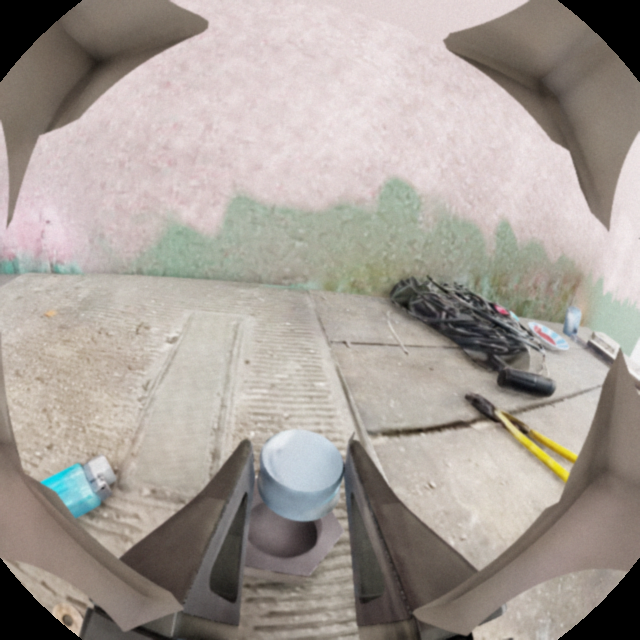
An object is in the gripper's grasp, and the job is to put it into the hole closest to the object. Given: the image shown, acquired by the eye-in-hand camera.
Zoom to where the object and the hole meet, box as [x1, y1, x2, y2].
[160, 430, 360, 630]
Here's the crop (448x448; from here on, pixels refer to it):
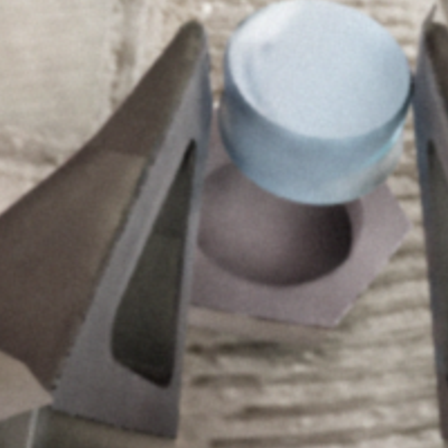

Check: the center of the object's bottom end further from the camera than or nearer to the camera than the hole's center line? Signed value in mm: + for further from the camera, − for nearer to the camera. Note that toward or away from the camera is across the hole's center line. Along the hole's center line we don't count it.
10.3

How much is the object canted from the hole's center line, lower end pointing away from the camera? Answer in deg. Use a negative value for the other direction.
-1
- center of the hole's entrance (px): [272, 206]
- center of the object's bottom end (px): [310, 125]
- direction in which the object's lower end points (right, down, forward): [-0.19, 0.90, 0.40]
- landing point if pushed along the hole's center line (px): [299, 168]
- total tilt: 1 degree
